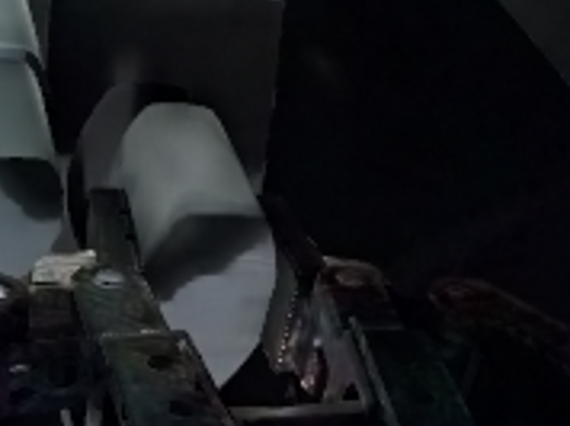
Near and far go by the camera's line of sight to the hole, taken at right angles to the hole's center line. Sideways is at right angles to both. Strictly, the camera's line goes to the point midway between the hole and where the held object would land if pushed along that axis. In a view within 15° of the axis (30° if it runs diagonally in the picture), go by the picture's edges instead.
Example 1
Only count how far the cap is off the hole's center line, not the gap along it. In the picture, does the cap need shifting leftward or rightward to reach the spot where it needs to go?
It needs shifting leftward.
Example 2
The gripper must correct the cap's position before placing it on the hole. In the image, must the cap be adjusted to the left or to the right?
To the left
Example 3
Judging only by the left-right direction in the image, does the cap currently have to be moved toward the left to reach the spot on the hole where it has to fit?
Yes
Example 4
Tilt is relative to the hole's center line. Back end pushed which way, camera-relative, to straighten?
Toward the camera.
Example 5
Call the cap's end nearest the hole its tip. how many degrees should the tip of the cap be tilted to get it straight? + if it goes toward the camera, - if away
-11°
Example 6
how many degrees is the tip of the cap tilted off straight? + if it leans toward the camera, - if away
+11°
